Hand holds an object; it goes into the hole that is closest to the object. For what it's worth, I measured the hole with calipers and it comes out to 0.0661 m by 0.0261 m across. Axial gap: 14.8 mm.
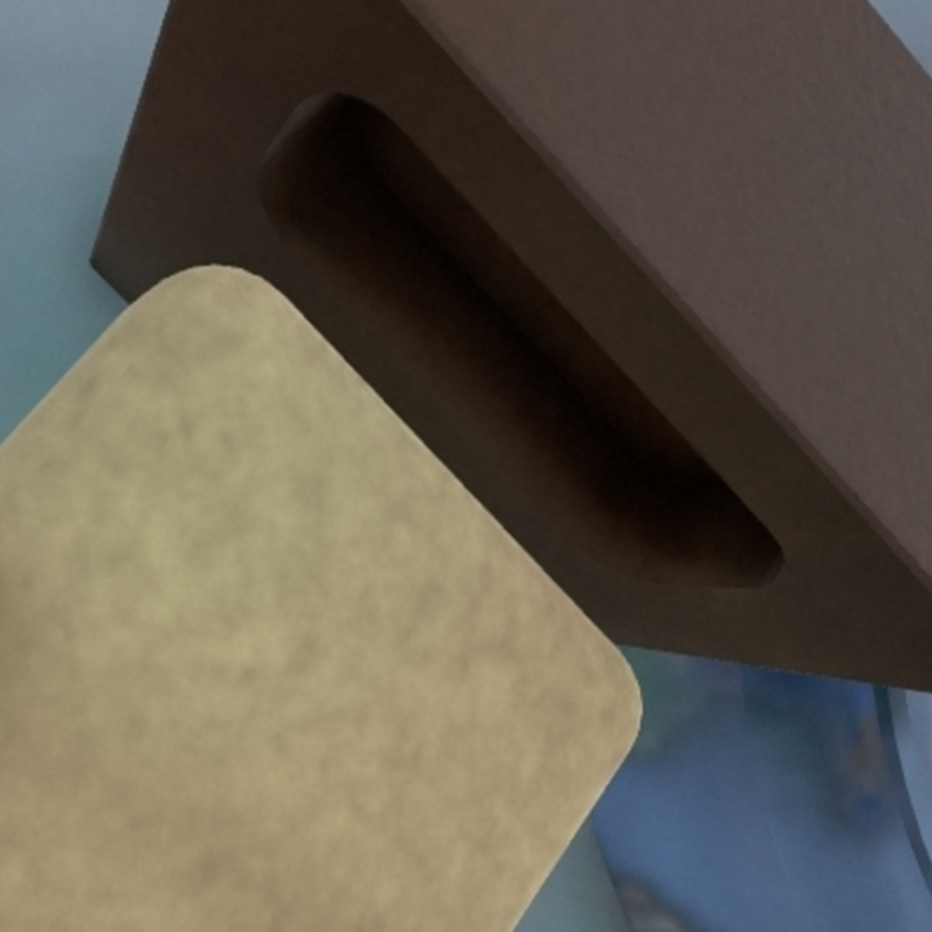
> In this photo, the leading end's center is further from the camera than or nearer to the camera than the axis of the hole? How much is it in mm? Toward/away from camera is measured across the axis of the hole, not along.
Further, 0.1 mm
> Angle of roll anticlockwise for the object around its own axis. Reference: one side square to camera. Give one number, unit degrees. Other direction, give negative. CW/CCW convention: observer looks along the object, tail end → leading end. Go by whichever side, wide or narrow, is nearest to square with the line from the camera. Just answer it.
-29
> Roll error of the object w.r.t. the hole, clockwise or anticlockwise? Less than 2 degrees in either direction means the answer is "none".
Clockwise
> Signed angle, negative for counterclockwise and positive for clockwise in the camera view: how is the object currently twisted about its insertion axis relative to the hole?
8°
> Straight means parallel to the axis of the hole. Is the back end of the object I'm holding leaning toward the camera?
No.
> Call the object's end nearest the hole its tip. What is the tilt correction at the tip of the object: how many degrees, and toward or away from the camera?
4° away from the camera
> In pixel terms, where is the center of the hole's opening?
(497, 369)
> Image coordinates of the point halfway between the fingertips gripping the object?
(151, 746)
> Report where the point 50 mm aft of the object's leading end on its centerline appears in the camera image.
(86, 906)
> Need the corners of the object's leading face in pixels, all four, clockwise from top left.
(191, 285), (256, 243), (657, 672), (530, 631)
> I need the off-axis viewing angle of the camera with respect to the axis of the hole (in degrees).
56 degrees
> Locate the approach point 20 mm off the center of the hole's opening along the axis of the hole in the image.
(382, 507)
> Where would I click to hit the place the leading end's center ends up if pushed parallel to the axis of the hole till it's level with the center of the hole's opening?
(504, 374)
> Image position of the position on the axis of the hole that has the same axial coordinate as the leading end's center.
(413, 470)
